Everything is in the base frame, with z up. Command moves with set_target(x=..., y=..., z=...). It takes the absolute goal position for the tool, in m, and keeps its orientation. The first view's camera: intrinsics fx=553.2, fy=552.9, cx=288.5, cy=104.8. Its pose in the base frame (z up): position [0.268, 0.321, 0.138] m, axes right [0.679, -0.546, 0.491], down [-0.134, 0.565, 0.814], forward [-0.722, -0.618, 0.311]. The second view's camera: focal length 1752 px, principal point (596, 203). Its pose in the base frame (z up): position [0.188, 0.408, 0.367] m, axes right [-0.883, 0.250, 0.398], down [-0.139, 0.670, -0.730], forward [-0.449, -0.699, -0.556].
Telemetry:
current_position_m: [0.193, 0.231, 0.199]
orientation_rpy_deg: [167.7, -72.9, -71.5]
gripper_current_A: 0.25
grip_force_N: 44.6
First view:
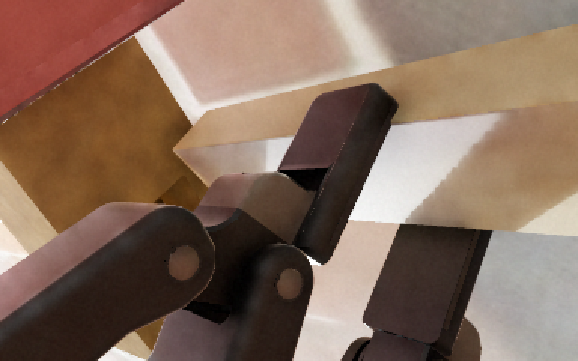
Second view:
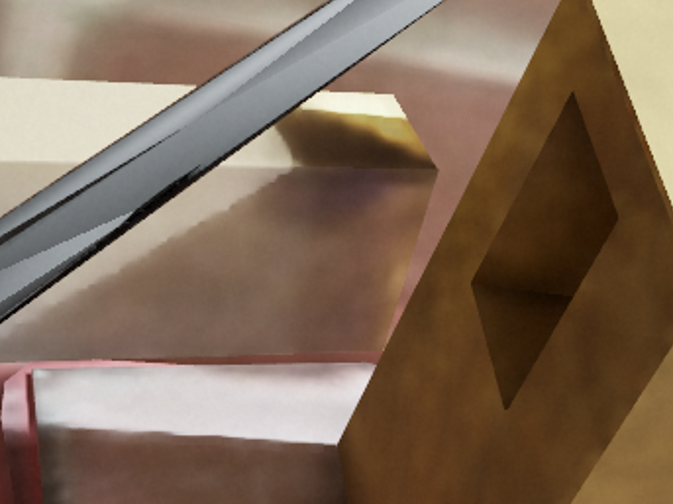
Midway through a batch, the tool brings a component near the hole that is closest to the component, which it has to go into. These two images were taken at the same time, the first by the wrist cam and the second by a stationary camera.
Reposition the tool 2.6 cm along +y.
set_target(x=0.193, y=0.257, z=0.199)
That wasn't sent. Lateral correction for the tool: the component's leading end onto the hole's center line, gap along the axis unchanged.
set_target(x=0.193, y=0.253, z=0.216)
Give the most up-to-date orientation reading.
[167.7, -72.9, -71.5]
